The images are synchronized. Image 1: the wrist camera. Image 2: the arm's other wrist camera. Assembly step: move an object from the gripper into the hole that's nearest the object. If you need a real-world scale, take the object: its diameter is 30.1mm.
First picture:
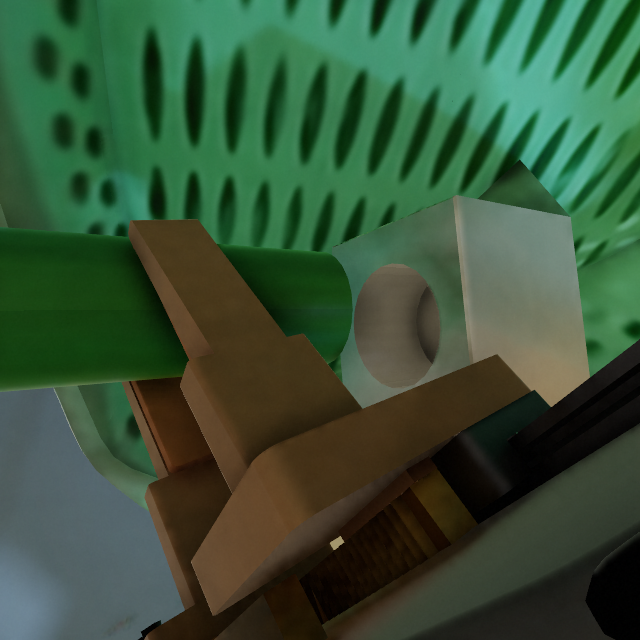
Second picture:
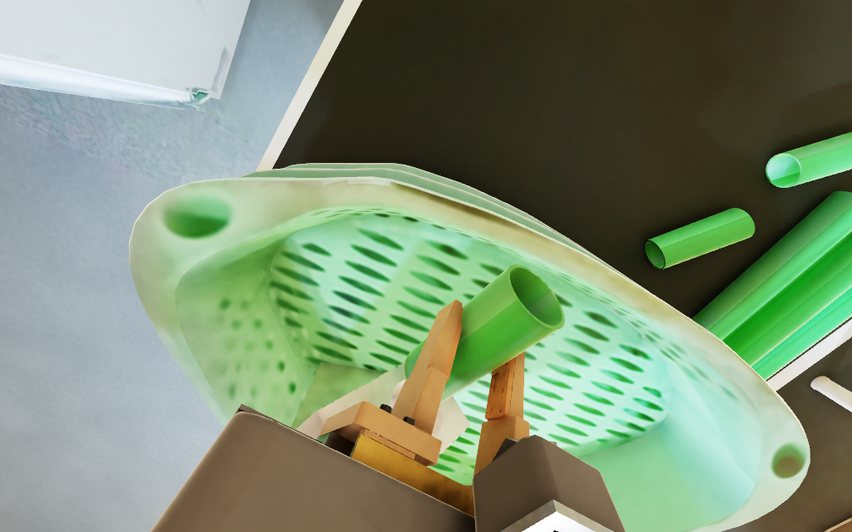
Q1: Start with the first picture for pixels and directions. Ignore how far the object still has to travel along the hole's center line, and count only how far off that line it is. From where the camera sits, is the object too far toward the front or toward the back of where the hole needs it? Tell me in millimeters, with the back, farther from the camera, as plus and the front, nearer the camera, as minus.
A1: +12.0 mm

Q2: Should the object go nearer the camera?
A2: Yes

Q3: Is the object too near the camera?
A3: No

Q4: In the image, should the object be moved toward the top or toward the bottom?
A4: Bottom

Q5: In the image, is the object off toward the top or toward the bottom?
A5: Top

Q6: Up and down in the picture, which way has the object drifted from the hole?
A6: Up
